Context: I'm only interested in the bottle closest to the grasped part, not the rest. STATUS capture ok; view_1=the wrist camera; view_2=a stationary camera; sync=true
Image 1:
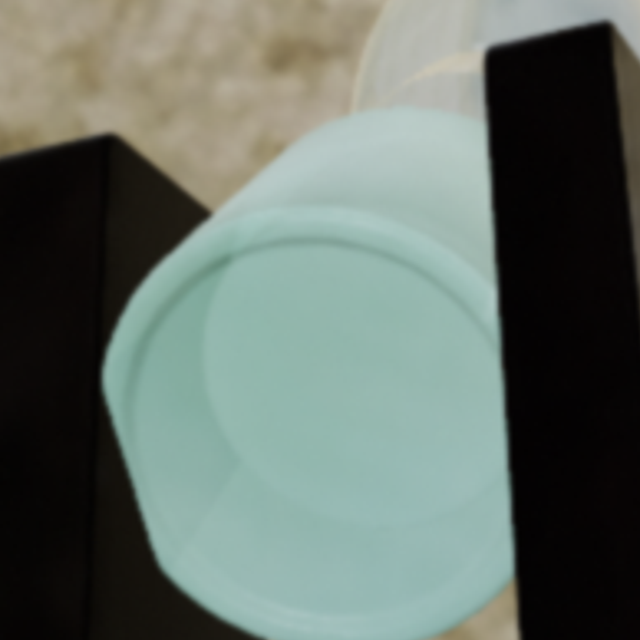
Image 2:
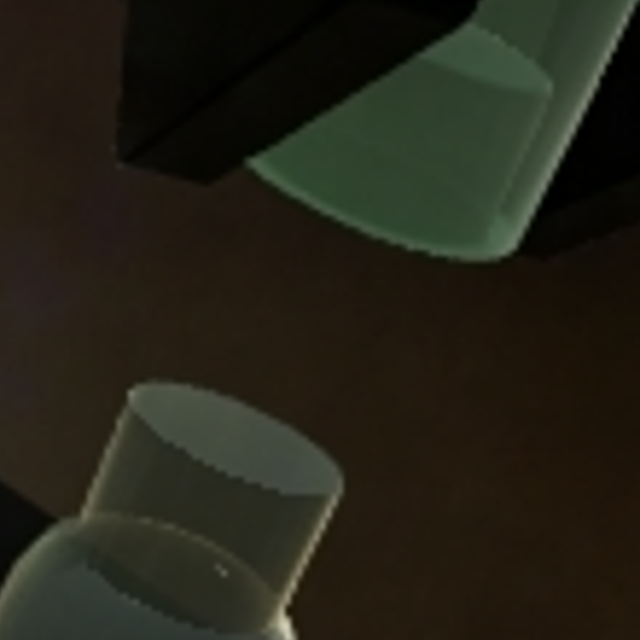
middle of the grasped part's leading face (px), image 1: [417, 293]
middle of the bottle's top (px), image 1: [461, 198]
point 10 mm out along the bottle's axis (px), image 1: [437, 227]
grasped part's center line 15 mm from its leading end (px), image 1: [351, 394]
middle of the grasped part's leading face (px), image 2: [369, 183]
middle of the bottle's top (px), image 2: [238, 437]
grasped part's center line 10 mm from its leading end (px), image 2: [421, 56]
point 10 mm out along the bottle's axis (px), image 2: [287, 327]
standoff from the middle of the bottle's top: 22.9 mm
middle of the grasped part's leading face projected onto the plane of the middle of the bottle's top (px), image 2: [251, 447]
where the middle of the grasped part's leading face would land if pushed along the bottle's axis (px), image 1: [474, 217]
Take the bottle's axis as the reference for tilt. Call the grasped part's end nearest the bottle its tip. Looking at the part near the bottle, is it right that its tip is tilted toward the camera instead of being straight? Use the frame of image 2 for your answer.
No
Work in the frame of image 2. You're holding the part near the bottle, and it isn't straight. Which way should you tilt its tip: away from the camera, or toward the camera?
toward
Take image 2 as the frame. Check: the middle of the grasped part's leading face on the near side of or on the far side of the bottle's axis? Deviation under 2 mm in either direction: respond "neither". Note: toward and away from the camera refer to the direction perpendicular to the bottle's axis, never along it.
neither
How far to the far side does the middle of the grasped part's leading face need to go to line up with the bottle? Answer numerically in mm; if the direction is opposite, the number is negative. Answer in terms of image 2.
1.1
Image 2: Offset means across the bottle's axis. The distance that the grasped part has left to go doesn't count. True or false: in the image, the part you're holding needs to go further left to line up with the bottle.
True
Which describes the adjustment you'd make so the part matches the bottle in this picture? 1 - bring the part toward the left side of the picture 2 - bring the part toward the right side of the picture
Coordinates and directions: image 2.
1
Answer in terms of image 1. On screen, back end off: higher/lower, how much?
Lower, 7°
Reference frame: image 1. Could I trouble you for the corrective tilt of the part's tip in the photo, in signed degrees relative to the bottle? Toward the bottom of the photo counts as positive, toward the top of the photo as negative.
+7°
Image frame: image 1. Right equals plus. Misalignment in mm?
1.0 mm
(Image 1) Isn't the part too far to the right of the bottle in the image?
Yes
